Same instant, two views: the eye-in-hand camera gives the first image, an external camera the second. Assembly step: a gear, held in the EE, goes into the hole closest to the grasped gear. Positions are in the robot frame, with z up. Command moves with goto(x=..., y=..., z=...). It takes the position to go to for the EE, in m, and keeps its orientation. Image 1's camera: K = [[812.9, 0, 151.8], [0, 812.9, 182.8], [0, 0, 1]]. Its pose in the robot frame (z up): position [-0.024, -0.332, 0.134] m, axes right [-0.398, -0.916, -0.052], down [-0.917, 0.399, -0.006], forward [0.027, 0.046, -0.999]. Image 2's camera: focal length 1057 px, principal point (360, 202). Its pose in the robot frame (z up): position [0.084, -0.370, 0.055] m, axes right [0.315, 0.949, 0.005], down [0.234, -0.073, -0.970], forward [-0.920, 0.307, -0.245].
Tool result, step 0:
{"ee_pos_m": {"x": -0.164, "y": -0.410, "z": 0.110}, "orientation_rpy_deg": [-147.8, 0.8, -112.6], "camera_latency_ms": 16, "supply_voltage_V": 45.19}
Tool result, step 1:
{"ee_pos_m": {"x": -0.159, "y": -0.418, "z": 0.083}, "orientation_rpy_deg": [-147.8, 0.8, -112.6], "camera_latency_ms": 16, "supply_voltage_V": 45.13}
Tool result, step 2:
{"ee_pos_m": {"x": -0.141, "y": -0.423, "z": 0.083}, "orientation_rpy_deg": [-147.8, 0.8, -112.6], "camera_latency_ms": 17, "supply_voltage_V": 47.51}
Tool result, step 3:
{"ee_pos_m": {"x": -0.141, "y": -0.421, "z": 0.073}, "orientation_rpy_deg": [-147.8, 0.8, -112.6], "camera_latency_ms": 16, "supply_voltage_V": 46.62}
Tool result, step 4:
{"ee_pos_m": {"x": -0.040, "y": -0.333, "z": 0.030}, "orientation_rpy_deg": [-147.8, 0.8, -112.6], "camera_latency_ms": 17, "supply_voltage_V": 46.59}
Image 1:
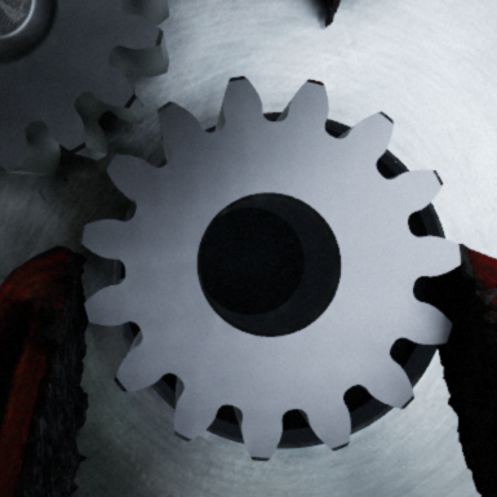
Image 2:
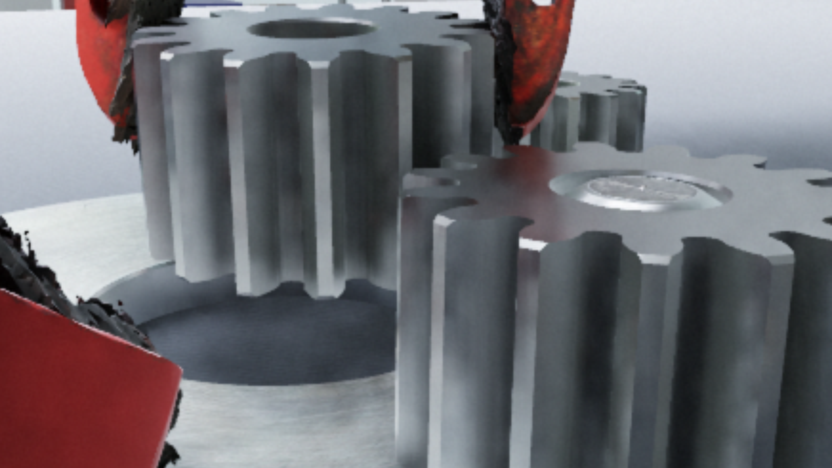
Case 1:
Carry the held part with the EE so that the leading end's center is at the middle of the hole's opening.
goto(x=-0.046, y=-0.336, z=0.019)
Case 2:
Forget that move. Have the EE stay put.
goto(x=-0.040, y=-0.333, z=0.030)
